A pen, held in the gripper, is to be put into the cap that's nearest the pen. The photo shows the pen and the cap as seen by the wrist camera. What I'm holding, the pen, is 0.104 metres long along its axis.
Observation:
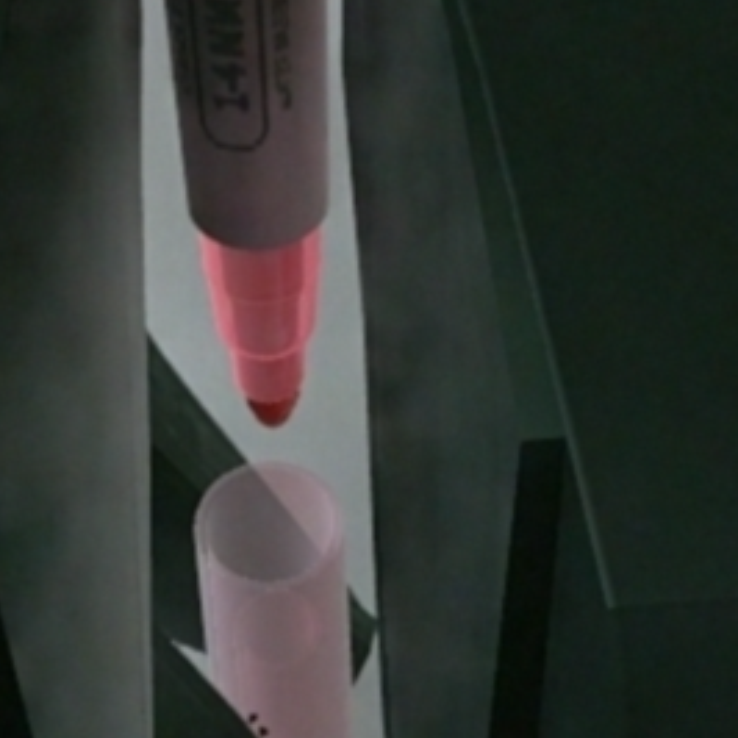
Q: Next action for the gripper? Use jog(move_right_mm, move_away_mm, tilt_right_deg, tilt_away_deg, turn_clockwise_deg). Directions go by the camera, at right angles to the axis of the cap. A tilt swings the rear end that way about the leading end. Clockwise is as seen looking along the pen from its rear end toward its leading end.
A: jog(-0.7, -7.8, 0, -1, 0)
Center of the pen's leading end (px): [271, 424]
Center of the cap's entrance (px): [269, 523]
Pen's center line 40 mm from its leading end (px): [248, 66]
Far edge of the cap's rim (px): [266, 468]
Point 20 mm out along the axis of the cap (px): [258, 366]
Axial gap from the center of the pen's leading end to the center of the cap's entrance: 3 mm
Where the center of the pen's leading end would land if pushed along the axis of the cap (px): [272, 445]
